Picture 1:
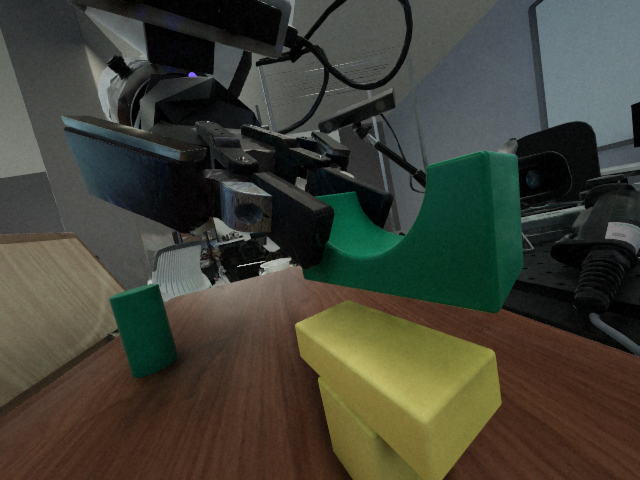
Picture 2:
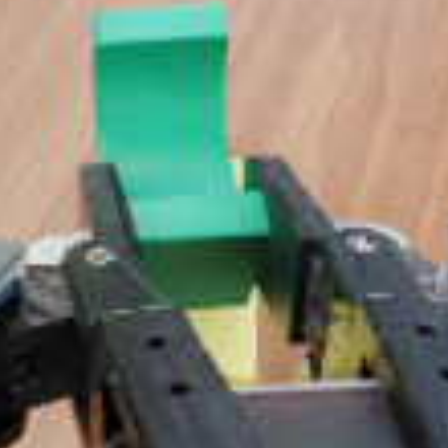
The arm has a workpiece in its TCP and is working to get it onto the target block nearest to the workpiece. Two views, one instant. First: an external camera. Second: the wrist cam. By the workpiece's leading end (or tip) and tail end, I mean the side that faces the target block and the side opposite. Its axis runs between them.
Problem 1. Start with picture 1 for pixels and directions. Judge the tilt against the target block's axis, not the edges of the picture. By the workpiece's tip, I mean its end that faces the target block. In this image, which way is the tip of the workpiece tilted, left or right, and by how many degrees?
Left, 2 degrees

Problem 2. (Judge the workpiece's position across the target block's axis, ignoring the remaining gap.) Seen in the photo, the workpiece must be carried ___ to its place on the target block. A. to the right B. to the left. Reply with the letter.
B

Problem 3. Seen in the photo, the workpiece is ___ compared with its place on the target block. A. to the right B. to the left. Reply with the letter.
A

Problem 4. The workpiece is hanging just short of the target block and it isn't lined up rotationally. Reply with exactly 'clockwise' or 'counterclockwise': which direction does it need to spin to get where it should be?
clockwise

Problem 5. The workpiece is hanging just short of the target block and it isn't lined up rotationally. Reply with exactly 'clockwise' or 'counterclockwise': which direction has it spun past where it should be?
counterclockwise

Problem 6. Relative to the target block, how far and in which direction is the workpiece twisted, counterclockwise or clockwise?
It's twisted 10° counterclockwise.

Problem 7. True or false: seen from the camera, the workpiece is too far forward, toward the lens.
False

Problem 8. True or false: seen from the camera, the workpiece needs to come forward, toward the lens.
True

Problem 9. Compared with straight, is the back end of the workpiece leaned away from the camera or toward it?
Toward the camera
